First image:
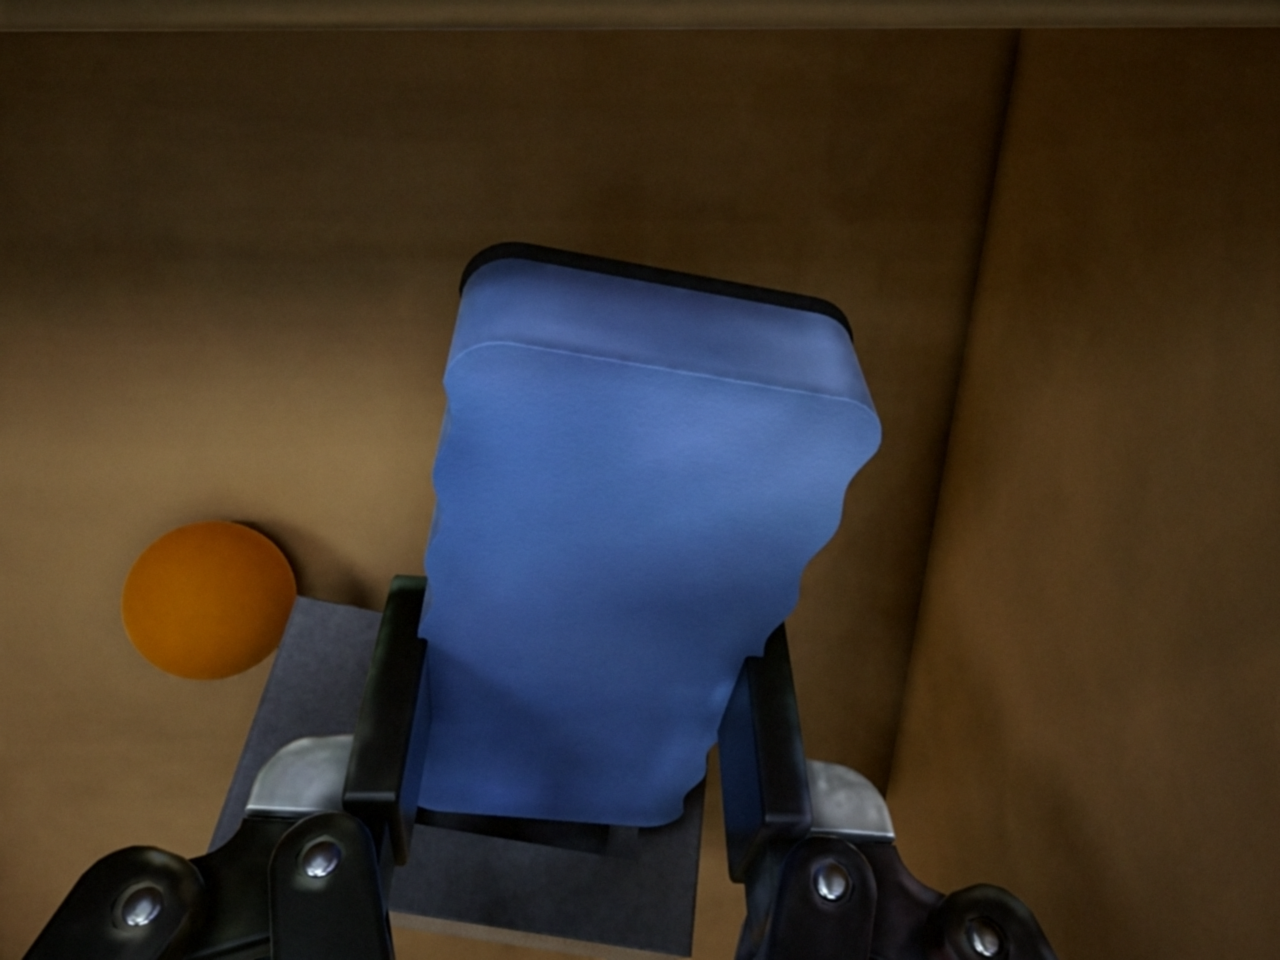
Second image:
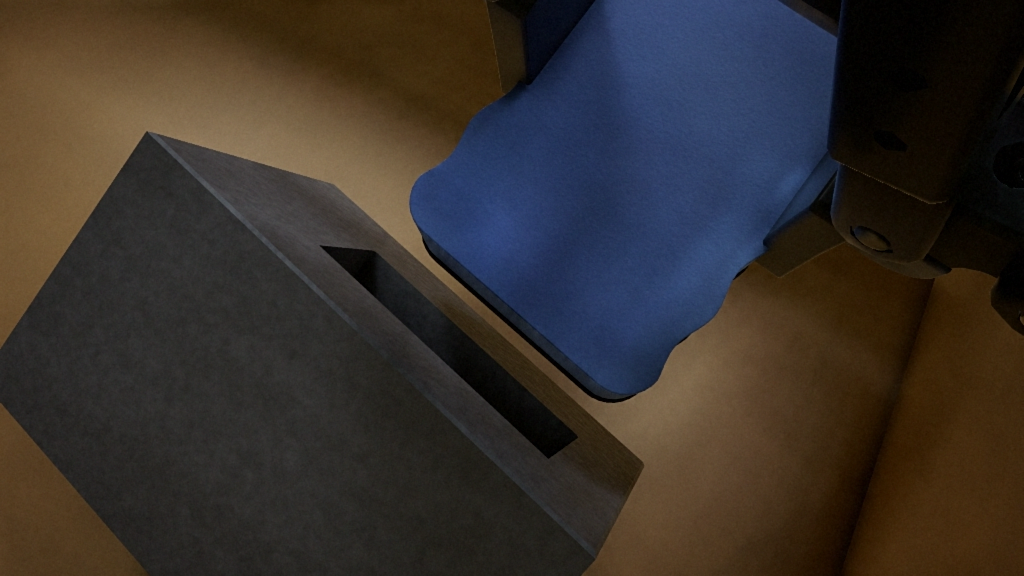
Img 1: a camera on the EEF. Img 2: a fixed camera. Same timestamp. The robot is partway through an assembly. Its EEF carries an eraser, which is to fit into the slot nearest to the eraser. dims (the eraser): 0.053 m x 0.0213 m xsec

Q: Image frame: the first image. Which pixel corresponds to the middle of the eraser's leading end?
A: [544, 769]

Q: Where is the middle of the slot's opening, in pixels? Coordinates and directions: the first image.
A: [516, 782]

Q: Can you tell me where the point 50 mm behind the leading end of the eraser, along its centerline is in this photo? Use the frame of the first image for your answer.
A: [591, 612]

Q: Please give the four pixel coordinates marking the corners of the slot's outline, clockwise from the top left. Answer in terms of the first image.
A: [399, 706], [649, 751], [636, 860], [369, 816]

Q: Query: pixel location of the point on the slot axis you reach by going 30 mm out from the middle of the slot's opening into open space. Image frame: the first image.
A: [531, 748]

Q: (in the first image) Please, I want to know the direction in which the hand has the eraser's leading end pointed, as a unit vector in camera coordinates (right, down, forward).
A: [-0.22, 0.72, 0.66]

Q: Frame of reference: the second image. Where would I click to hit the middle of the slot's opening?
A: [452, 343]

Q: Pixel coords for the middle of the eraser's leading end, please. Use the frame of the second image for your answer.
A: [507, 318]

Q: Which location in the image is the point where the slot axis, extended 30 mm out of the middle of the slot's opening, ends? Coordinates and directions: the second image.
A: [559, 209]

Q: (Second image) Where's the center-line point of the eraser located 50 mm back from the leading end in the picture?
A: [688, 114]

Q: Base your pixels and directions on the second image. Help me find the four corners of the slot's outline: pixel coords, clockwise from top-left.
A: [316, 242], [374, 250], [578, 436], [551, 461]

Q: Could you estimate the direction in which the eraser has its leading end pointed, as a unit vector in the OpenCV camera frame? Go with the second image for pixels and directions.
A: [-0.66, 0.74, -0.12]

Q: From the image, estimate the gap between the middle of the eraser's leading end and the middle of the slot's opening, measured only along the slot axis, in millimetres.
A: 9.7 mm

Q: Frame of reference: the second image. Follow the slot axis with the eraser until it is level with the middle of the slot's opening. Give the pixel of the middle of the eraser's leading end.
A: [473, 359]

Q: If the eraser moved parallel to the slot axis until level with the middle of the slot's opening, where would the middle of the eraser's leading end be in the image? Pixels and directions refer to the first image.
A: [539, 778]

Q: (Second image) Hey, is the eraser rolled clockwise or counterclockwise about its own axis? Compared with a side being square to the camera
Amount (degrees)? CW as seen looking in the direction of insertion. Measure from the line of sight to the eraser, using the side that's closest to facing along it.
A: Clockwise, 6.6°

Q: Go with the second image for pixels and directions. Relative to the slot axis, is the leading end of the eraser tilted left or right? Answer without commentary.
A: Left

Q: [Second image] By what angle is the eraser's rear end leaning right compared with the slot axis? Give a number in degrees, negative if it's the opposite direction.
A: +2.9

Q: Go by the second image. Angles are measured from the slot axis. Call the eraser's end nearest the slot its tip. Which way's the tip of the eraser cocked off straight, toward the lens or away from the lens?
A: Toward

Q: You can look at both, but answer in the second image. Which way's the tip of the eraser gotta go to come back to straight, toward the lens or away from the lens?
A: Away

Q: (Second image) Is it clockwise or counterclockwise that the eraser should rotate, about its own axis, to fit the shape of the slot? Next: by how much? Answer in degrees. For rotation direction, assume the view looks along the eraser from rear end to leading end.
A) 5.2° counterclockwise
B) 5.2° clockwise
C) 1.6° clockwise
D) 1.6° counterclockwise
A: B

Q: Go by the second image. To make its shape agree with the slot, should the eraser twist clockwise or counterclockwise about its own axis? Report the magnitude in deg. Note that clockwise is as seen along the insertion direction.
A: Clockwise, 5.2°

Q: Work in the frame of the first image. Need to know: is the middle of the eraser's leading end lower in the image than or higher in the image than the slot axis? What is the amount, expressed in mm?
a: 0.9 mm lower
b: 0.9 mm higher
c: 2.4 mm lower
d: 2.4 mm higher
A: b

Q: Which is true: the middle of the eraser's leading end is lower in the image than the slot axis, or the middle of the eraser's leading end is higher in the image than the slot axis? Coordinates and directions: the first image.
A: Higher
